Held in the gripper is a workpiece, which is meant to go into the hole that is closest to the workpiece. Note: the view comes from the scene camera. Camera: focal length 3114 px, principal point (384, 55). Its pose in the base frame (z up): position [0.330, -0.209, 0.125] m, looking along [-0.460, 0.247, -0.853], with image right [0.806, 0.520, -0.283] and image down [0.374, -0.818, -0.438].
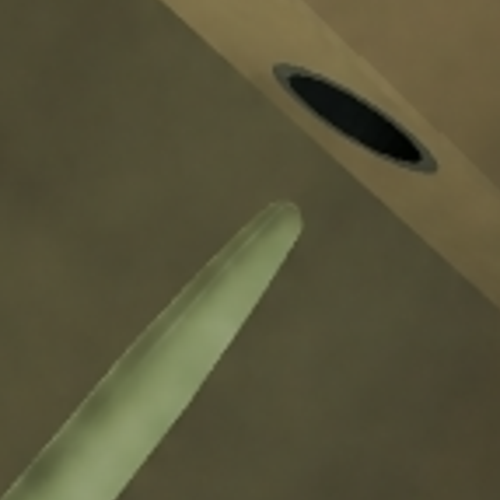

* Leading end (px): (291, 209)
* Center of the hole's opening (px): (354, 119)
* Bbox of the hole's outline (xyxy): [288, 74, 421, 163]
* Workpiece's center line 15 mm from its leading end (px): (159, 372)
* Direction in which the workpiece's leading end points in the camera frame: [0.55, -0.66, 0.51]
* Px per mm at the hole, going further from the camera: 3.4
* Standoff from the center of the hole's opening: 8.0 mm
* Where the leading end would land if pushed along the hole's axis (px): (355, 109)
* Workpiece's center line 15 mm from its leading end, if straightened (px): (169, 401)
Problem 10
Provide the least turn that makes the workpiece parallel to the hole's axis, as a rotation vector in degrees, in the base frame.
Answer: [18, 0, -3]
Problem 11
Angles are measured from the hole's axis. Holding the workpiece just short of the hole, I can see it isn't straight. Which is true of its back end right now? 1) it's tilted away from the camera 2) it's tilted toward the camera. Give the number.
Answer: 2
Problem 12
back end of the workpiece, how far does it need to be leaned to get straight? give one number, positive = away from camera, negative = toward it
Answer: +17°
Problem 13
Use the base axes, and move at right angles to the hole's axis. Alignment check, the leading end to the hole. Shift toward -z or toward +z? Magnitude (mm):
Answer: -z, 2.4 mm
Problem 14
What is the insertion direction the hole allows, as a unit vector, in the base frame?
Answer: [0.00, 1.00, 0.00]
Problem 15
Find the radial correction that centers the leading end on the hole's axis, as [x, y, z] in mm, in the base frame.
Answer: [-1.0, 0.0, -2.4]
